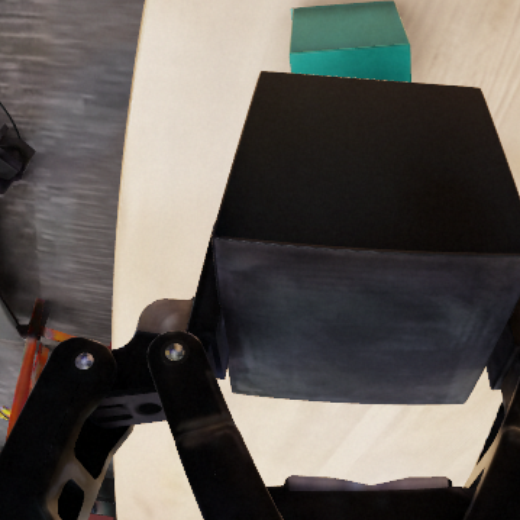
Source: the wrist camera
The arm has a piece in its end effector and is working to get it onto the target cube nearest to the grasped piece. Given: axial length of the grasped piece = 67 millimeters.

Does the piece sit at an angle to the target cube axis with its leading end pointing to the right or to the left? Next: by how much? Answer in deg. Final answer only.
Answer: 4° right

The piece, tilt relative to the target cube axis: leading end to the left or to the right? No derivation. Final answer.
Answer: right

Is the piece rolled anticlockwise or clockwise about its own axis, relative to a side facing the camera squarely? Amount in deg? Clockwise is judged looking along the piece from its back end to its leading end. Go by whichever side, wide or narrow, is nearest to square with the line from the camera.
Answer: 6° clockwise

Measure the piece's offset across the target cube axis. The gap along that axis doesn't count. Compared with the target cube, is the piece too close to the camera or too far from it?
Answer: Too far

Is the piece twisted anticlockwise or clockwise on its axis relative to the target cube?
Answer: clockwise

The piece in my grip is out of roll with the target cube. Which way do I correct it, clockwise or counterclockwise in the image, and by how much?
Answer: Counterclockwise, by 8°.
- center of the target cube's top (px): [353, 103]
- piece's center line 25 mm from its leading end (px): [361, 220]
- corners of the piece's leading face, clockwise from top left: [259, 68], [481, 86], [442, 240], [260, 229]
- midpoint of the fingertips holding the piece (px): [361, 235]
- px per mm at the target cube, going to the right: 2.7
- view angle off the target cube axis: 31°
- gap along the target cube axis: 3.5 cm
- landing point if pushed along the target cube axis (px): [354, 108]
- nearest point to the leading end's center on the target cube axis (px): [360, 160]
